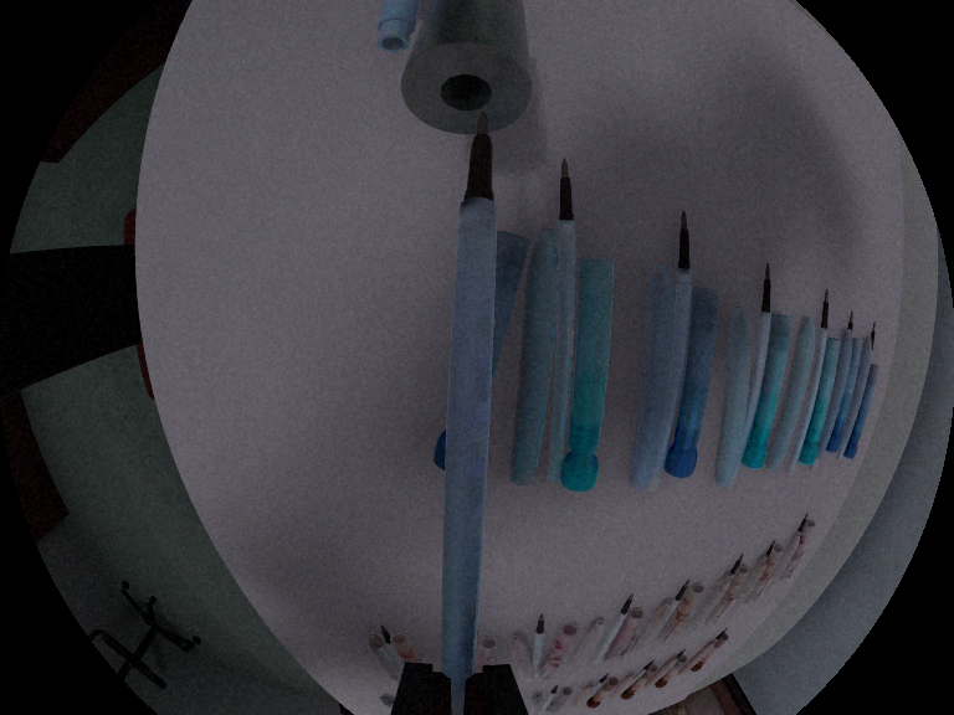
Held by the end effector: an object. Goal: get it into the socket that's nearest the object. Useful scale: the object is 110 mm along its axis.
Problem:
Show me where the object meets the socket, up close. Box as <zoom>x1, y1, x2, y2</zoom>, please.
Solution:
<zoom>400, 40, 600, 240</zoom>
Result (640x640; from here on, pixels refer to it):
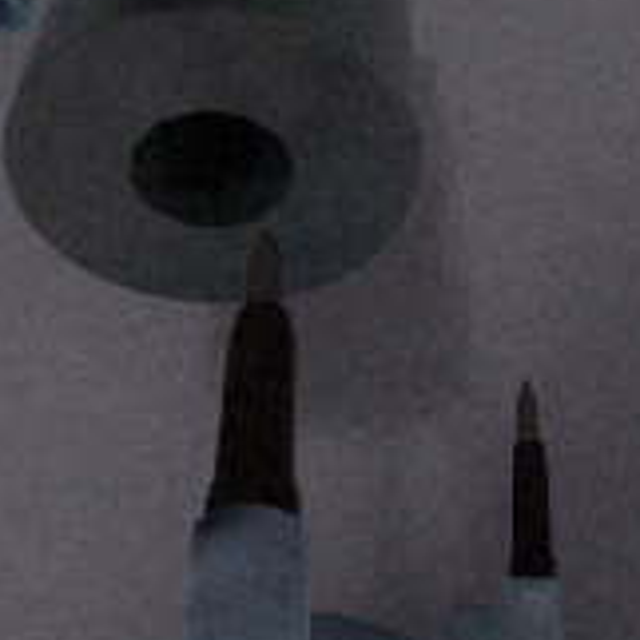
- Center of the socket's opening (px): (211, 172)
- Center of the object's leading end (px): (267, 233)
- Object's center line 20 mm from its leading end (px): (252, 518)
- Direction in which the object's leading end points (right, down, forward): [0.05, -0.99, 0.10]
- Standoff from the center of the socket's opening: 3.1 mm
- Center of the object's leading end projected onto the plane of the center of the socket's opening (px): (270, 200)
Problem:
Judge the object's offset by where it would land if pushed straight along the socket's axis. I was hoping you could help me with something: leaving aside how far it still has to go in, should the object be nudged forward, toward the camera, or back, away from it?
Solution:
forward
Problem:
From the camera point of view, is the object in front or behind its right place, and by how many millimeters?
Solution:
Behind, 1.9 mm
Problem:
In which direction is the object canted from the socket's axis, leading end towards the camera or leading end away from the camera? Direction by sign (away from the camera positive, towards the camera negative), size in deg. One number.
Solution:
-1
